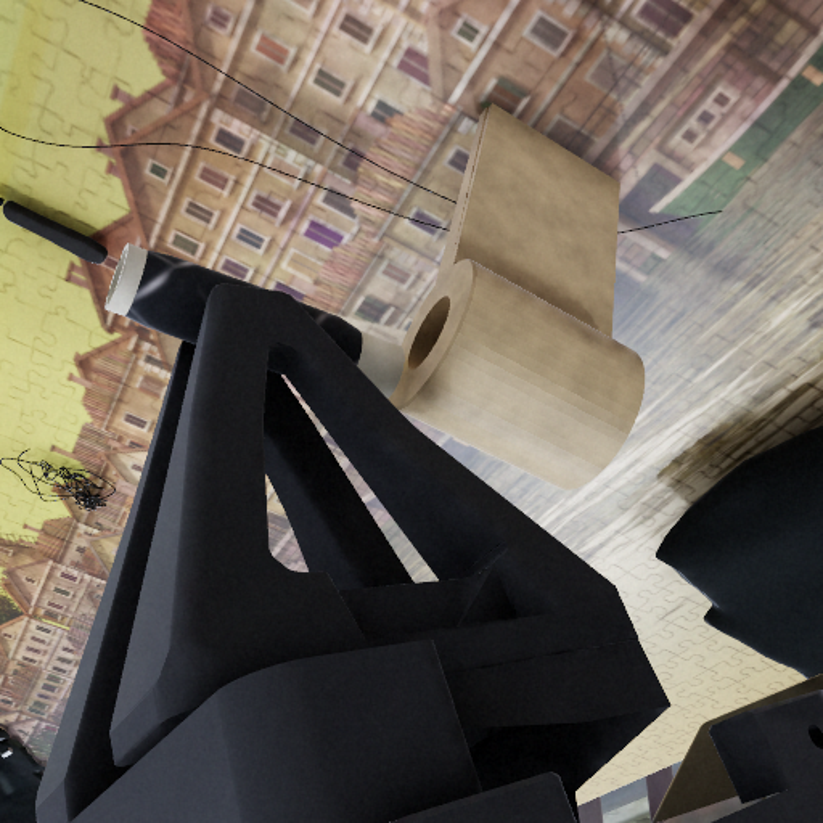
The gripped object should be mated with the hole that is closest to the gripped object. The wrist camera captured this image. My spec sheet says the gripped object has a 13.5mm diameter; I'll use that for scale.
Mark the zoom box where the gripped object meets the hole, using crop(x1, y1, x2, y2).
crop(140, 130, 520, 510)
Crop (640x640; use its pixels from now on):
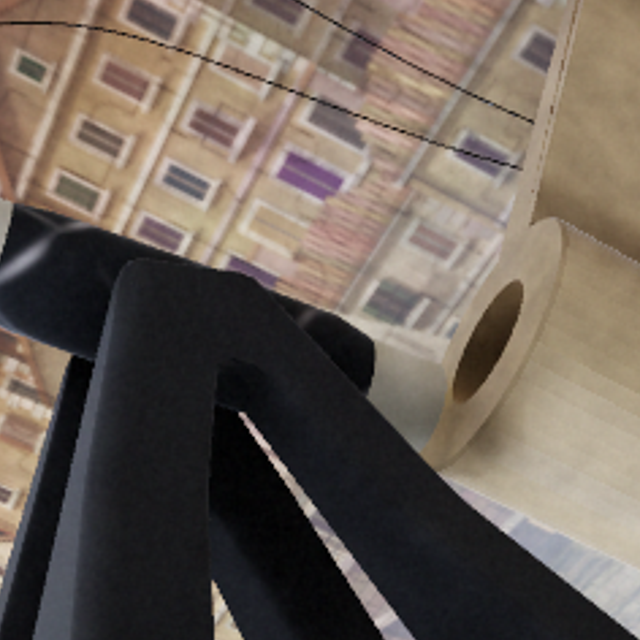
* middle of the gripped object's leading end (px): (420, 410)
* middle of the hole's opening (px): (486, 342)
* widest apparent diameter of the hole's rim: 139 px
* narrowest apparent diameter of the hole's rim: 36 px
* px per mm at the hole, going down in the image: 8.9
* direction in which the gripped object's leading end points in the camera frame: [0.85, 0.29, 0.44]
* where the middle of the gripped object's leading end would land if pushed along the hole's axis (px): (441, 421)
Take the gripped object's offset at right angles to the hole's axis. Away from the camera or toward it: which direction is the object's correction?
Toward the camera.
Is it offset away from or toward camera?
Away
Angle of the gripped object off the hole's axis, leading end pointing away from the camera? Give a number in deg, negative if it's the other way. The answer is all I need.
10
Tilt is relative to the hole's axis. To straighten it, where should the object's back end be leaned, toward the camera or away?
It should be leaned away from the camera.
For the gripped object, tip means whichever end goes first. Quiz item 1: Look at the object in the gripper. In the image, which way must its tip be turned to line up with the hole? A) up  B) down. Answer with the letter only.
B
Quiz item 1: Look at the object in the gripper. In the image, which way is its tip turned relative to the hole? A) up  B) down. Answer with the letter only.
A
